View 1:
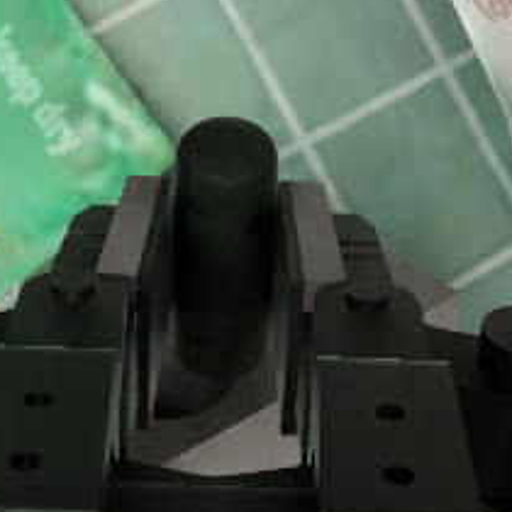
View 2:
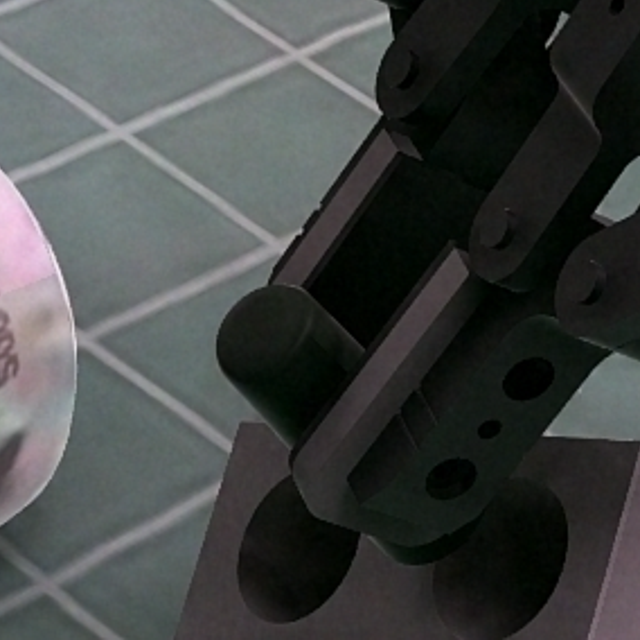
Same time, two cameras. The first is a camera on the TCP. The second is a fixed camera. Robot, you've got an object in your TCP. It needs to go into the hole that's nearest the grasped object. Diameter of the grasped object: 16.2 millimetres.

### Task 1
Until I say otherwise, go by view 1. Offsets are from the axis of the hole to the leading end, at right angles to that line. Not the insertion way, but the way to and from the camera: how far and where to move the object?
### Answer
2 mm closer to the camera
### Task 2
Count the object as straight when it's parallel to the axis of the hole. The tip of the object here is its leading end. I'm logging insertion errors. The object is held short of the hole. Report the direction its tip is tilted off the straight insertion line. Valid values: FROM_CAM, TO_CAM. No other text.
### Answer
FROM_CAM
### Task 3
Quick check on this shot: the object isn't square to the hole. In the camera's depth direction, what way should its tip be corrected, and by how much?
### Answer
Toward the camera, 13°
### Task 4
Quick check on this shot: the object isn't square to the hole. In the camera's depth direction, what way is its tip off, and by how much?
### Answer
Away from the camera, 13°
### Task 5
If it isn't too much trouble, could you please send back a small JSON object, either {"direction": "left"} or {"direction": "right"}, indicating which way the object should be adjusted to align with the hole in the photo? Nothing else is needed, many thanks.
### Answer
{"direction": "left"}
